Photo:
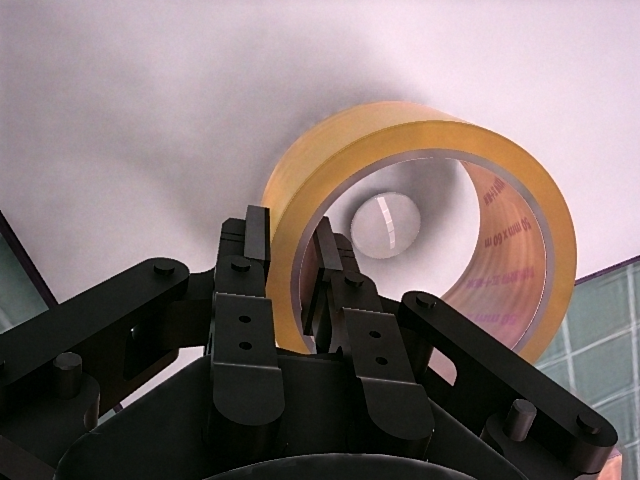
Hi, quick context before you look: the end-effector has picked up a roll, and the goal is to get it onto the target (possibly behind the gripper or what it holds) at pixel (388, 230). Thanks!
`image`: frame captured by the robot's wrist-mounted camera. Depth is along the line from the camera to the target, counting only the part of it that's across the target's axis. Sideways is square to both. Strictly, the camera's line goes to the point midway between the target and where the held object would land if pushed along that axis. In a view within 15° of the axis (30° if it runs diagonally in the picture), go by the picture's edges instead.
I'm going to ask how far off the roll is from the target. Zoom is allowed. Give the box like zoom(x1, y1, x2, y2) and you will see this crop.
zoom(220, 50, 570, 400)
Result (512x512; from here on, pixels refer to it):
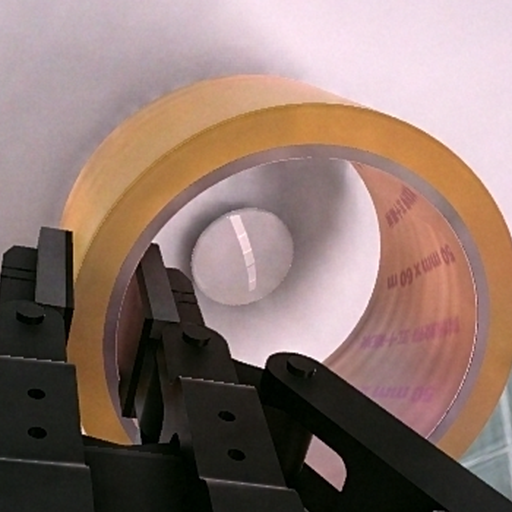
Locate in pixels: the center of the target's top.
(247, 263)
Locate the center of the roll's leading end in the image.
(240, 261)
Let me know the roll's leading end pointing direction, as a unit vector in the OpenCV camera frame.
[-0.12, -0.30, 0.95]
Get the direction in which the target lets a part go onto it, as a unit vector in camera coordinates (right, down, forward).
[-0.24, -0.46, 0.85]
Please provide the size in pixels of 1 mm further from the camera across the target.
3.1
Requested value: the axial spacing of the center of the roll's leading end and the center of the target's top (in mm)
11
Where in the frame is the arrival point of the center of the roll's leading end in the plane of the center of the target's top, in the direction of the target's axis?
(226, 242)
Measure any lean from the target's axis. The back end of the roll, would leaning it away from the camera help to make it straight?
Yes
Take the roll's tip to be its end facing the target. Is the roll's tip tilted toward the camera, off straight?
No.
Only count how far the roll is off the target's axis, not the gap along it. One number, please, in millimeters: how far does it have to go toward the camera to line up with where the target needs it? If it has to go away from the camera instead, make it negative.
-9 mm
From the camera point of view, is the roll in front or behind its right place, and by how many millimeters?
In front, 9 mm
